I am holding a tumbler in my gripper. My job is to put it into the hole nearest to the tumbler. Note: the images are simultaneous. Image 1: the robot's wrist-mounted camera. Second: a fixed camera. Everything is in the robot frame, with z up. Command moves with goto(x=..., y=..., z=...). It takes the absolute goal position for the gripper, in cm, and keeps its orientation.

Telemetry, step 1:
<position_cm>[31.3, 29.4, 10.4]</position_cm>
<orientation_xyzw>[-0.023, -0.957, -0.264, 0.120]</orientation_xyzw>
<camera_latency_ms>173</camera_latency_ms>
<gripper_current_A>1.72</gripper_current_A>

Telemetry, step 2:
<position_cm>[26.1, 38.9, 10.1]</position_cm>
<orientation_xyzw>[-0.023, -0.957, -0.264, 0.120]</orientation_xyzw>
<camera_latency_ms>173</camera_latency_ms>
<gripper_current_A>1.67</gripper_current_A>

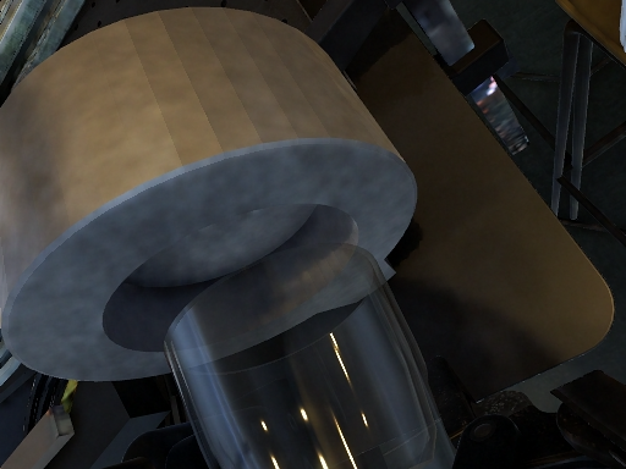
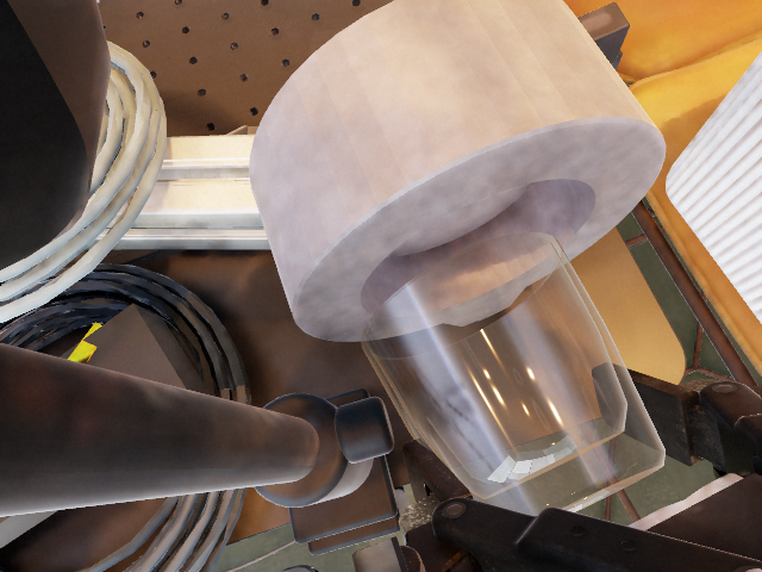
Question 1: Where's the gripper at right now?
[26.1, 38.9, 10.1]
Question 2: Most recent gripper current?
1.67 A
